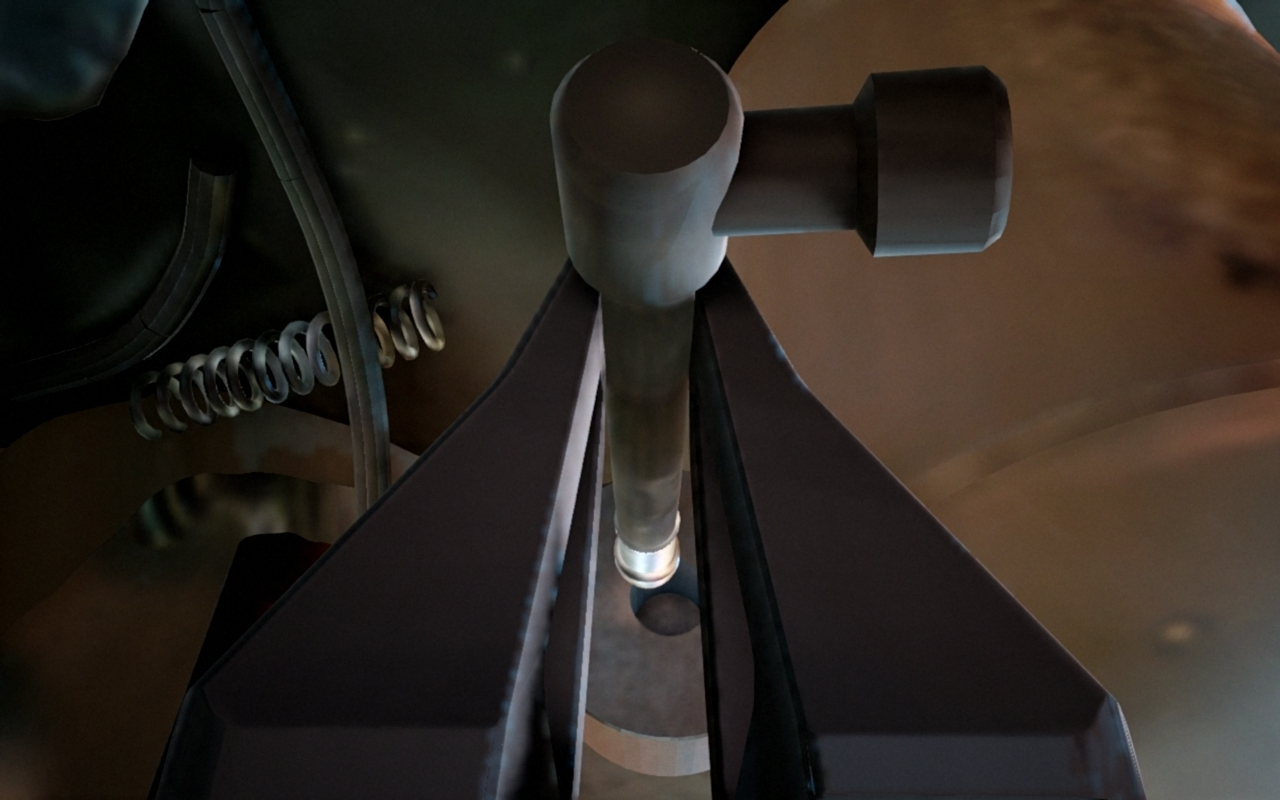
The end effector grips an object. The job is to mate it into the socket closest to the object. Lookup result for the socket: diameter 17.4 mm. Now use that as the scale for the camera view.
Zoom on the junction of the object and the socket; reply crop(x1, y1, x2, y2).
crop(460, 440, 770, 750)
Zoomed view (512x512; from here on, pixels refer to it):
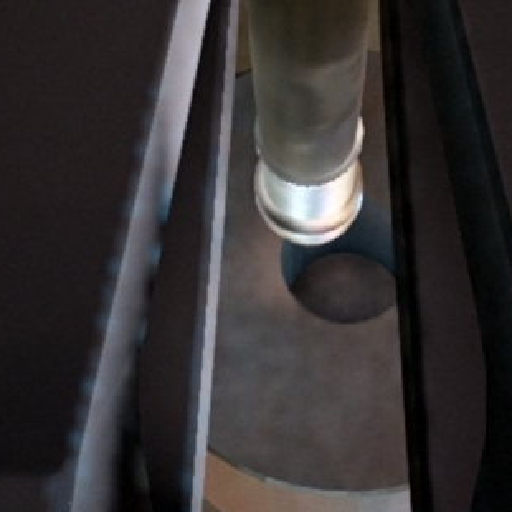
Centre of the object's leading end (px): x=308, y=196
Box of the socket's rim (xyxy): [279, 194, 413, 324]
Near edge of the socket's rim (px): x=346, y=324
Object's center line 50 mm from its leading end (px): x=308, y=81
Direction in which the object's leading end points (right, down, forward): [0.01, 0.37, 0.93]
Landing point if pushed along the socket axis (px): x=309, y=216
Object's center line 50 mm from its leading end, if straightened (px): x=304, y=35
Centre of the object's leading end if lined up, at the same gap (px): x=347, y=239
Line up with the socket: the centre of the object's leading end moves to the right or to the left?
Right
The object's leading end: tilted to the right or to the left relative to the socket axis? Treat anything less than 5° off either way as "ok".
ok
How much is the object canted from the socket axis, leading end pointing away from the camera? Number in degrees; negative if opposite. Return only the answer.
6
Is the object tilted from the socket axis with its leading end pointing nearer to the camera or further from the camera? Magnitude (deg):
Further, 6°
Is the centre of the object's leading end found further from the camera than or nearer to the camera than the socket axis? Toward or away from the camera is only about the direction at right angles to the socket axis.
Further
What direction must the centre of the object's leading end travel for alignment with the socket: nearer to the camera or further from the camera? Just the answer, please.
Nearer
